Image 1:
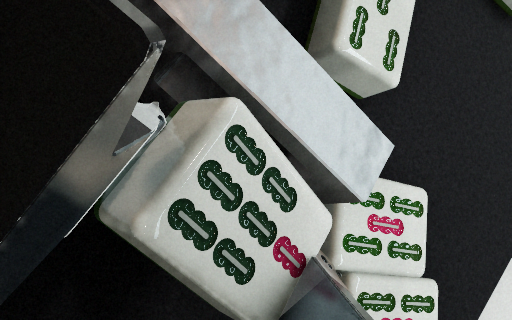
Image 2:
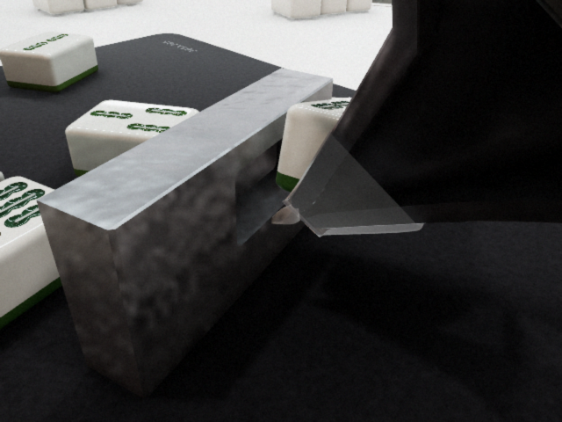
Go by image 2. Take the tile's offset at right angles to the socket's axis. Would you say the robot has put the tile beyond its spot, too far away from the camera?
Yes
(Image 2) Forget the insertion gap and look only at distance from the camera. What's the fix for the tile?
Move it toward the camera.
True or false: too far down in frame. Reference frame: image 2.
False
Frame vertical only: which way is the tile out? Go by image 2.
Toward the top
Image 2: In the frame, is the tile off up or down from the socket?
up
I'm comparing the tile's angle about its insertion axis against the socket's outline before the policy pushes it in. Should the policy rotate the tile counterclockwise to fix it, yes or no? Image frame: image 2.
Yes.
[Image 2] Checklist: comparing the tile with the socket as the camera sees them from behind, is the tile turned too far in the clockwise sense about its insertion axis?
Yes
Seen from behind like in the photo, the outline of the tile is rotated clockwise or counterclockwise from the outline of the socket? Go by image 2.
clockwise
